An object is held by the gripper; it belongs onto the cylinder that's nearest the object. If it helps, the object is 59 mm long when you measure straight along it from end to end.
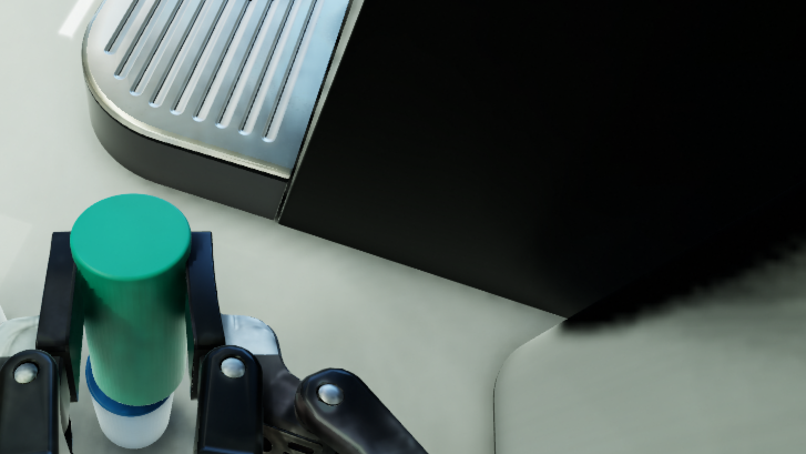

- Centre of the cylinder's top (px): [131, 369]
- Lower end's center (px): [138, 363]
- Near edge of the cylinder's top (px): [133, 416]
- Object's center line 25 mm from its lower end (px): [135, 316]
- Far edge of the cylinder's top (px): [128, 324]
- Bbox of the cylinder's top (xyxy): [85, 325, 177, 416]
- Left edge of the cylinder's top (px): [84, 372]
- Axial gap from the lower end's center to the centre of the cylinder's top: 0.4 cm
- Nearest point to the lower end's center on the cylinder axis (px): [130, 365]
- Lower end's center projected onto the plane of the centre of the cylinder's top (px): [139, 367]

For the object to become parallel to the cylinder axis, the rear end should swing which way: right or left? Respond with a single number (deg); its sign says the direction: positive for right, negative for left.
0

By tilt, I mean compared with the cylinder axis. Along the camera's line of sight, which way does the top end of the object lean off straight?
Away from the camera

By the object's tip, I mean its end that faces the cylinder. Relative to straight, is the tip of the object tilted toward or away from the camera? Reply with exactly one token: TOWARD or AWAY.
TOWARD
